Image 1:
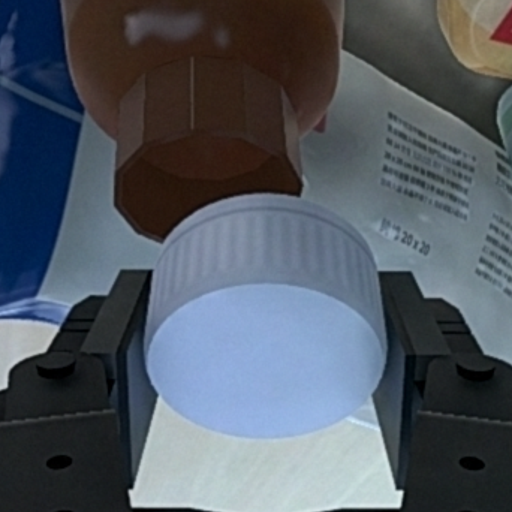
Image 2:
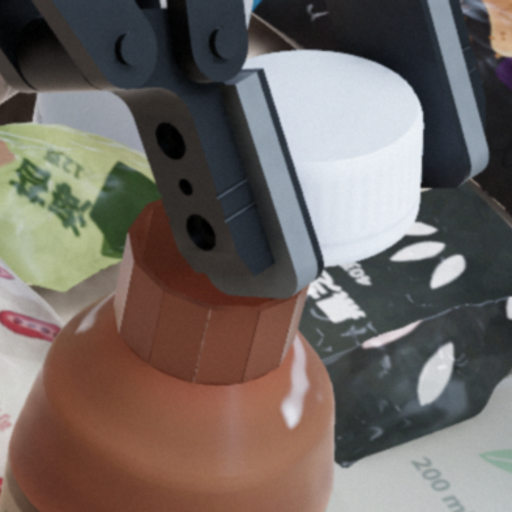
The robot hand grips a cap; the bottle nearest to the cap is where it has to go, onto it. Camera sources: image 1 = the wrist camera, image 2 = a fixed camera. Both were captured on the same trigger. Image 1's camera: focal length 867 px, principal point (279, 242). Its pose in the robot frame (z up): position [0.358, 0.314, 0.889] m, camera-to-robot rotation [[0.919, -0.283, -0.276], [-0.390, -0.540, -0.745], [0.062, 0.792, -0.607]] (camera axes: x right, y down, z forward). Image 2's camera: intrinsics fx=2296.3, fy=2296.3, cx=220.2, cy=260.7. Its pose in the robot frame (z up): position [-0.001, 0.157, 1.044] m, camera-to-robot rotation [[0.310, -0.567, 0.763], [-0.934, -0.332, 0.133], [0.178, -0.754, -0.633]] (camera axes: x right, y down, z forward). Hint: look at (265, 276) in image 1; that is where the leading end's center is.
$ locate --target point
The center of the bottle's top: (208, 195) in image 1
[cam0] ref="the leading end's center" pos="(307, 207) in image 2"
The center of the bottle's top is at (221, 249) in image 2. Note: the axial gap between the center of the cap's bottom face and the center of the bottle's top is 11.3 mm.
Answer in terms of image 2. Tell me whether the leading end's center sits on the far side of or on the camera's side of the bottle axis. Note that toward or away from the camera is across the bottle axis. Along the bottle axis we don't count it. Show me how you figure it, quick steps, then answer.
Image 2: leading end at (307, 207), bottle at (221, 249)
Image 1: leading end at (265, 276), bottle at (208, 195)
Let g be the gap along the axis, d the offset away from image 2's camera, and s the offset to the right in image 2
s ≈ 12.7 mm
In image 2 it looks 10.5 mm out along the axis: 0.78 g + 0.63 d - 0.01 s = 10.5
In image 1 it looks 14.2 mm out along the axis: 0.76 g - 0.37 d + 0.53 s = 14.2
Solving: g = 11.3 mm, d = 2.9 mm
Answer: far side
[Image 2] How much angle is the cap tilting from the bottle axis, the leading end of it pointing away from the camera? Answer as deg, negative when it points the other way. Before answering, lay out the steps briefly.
If it were straight, the cap would be seen about 53° from end-on
It's seen about 57° from end-on
Its tail end leans 57 - 53 = 4° away from the camera, so its leading end points towards the camera
Answer: -4
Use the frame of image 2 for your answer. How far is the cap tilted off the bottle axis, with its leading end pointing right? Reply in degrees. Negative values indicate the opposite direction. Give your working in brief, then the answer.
Leading end at (307, 207)
20 mm back along its center line: (309, 108)
If it were straight, that would be at (331, 115)
The difference has a component of 23.2 px left
At about 5.95 px/mm, that's 23.2 / 5.95 = 3.9 mm
Its tail end leans asin(3.9 / 20) = 11° that way, so its leading end points right
Answer: 11
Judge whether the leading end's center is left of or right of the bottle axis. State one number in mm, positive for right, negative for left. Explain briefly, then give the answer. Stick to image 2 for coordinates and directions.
Leading end at (307, 207), bottle at (221, 249)
Gap along the axis ≈ 11.3 mm
Pushed straight on, it lands at (294, 256)
Its miss has a component of 72.5 px right
Scale that way ≈ 5.68 px/mm
Offset = 72.5 / 5.68 = 12.8 mm
Answer: 12.8
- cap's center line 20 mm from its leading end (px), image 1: (265, 364)
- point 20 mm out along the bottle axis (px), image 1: (209, 290)
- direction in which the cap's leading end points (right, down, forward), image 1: [-0.01, -0.66, 0.75]
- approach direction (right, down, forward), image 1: [-0.06, -0.79, 0.61]
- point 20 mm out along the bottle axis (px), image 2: (242, 160)
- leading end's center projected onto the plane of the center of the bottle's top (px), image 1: (262, 226)
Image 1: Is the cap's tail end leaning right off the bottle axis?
no
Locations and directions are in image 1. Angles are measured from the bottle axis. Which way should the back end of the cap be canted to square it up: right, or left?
It should be canted right.
